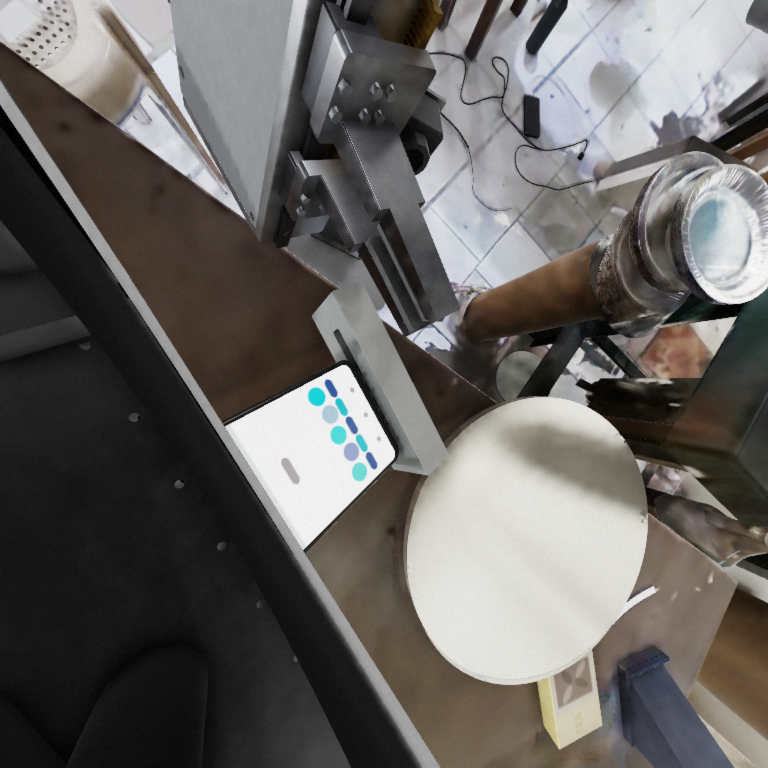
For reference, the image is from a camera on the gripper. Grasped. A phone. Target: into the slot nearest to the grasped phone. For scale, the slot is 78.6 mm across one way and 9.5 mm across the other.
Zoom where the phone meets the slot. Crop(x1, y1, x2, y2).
crop(180, 250, 470, 540)
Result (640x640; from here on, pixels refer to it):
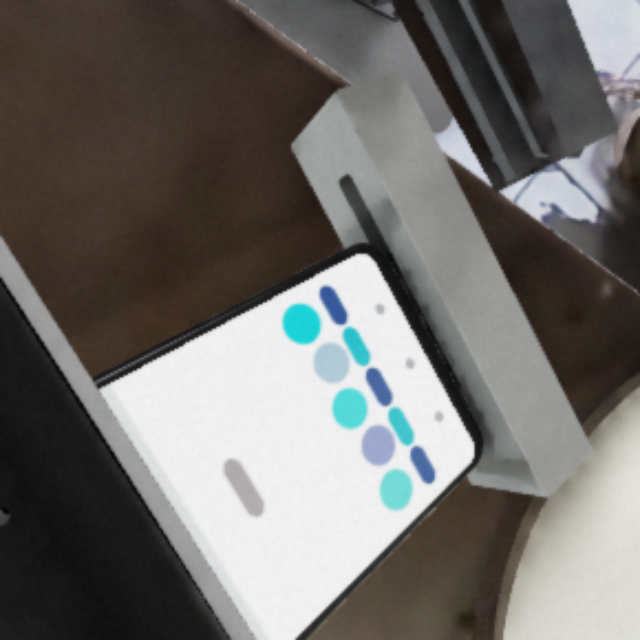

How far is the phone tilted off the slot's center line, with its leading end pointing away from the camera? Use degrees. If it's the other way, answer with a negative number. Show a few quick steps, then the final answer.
If it were straight, the phone would be seen about 62° from end-on
It's seen about 53° from end-on
Its tail end leans 62 - 53 = 9° closer to the camera, so its leading end points farther from the camera
Answer: 9

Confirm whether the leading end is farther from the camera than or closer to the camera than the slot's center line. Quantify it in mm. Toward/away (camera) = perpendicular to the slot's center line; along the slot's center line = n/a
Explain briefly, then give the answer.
Leading end at [429, 346], slot at [401, 288]
Gap along the axis ≈ 3.6 mm
Pushed straight in, it lands at [437, 340]
Its miss has a component of 2.9 px closer to the camera
Scale that way ≈ 1.54 px/mm
Offset = 2.9 / 1.54 = 1.9 mm
Answer: closer, 1.9 mm
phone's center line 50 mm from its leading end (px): [304, 439]
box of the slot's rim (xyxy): [339, 174, 462, 394]
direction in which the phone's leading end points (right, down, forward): [0.62, -0.43, 0.66]
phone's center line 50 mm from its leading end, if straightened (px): [292, 436]
